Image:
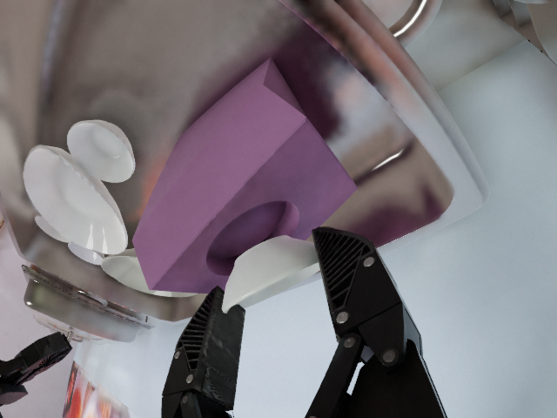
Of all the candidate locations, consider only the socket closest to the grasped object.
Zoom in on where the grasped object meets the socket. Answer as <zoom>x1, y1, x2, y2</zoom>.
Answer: <zoom>160, 180, 330, 350</zoom>
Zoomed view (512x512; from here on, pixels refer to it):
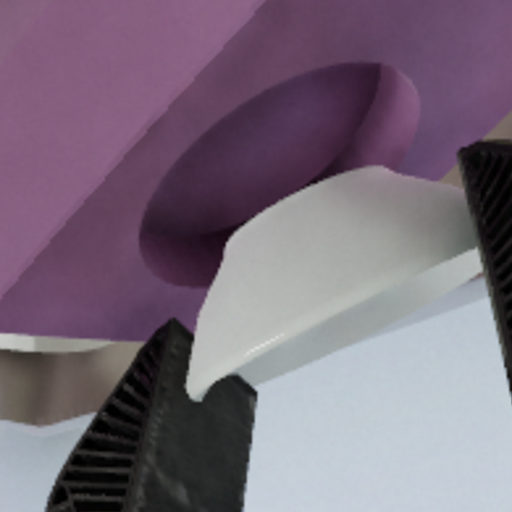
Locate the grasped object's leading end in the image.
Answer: (308, 213)
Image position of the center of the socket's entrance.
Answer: (287, 185)
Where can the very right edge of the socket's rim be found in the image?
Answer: (418, 94)
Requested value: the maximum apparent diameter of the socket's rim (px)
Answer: 323 px
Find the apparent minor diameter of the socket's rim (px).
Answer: 158 px
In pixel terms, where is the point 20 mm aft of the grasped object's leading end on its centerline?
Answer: (354, 304)
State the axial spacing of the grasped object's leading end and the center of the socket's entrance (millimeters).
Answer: 6.0 mm
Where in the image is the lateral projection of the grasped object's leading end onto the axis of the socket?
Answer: (303, 208)
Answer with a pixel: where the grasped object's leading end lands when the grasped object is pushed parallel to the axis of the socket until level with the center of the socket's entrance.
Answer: (292, 190)
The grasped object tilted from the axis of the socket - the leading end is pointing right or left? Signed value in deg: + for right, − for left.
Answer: 8
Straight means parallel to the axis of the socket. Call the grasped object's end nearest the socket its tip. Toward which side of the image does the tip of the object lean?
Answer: Right
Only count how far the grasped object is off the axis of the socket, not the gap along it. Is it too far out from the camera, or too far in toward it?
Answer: Too far out from the camera, 3.0 mm.
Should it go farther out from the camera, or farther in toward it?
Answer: Farther in toward the camera, 3.0 mm.
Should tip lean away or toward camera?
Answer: away
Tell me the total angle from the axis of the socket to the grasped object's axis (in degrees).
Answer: 15 degrees
